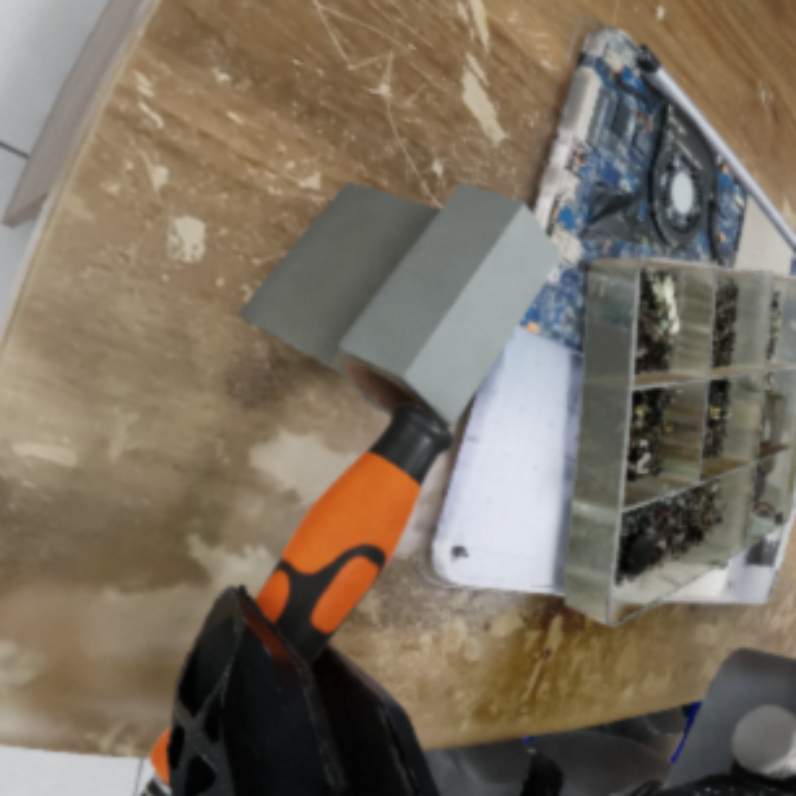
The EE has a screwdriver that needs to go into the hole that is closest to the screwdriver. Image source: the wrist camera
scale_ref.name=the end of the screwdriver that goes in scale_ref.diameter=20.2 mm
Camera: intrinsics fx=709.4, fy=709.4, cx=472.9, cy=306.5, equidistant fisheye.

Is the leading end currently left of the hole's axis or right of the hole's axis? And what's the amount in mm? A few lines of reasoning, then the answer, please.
Leading end at [427, 418], hole at [388, 395]
Gap along the axis ≈ 2.3 mm
Pushed straight in, it lands at [433, 410]
Its miss has a component of 45.9 px right
Scale that way ≈ 4.32 px/mm
Offset = 45.9 / 4.32 = 10.6 mm
So: 10.6 mm right
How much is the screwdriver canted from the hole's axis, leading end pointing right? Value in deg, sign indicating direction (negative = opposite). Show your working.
Leading end at [427, 418]
50 mm back along its center line: [301, 606]
If it were straight, that would be at [301, 607]
The difference has a component of 0.7 px left
At about 4.78 px/mm, that's 0.7 / 4.78 = 0.1 mm
Its tail end leans asin(0.1 / 50) = 0° that way
So: 0
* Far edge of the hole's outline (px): [382, 405]
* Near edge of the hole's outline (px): [394, 383]
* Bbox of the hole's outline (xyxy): [349, 365, 428, 423]
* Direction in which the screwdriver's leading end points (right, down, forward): [0.52, -0.75, 0.40]
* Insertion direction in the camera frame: [0.51, -0.75, 0.42]
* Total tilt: 1 degree
